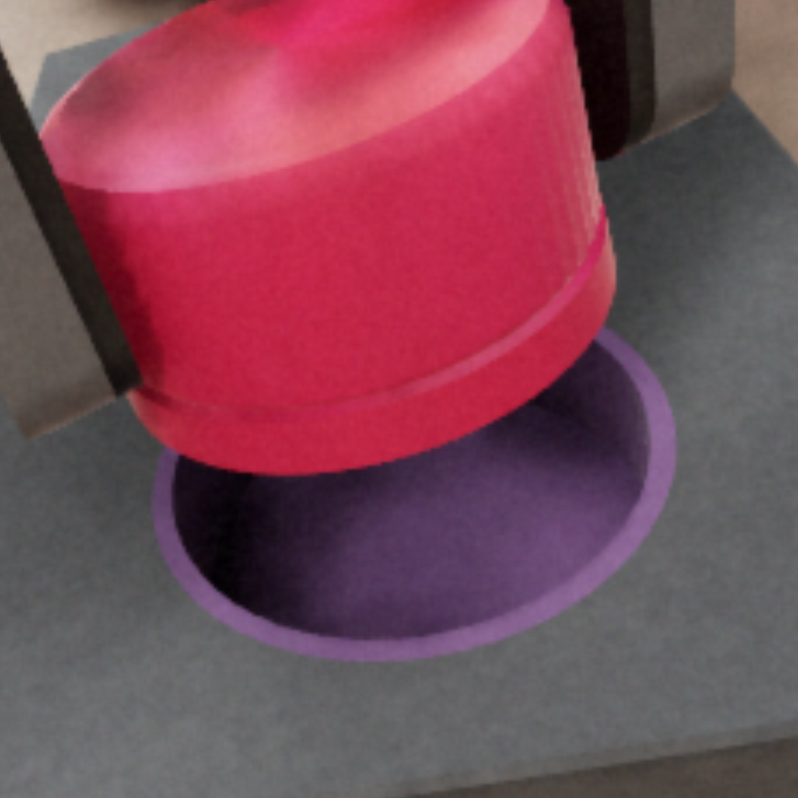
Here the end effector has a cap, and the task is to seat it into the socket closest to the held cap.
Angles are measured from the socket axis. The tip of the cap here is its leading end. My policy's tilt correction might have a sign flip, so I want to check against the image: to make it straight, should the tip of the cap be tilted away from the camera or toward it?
The tip should be tilted away from the camera.
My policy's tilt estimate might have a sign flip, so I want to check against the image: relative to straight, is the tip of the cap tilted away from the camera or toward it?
The tip is tilted toward the camera.
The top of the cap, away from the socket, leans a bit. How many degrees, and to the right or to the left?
2° to the left
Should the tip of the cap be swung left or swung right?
It should be swung left.
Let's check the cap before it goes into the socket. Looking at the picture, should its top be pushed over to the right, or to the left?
Right
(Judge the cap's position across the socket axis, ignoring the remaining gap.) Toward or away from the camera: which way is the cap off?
Toward the camera
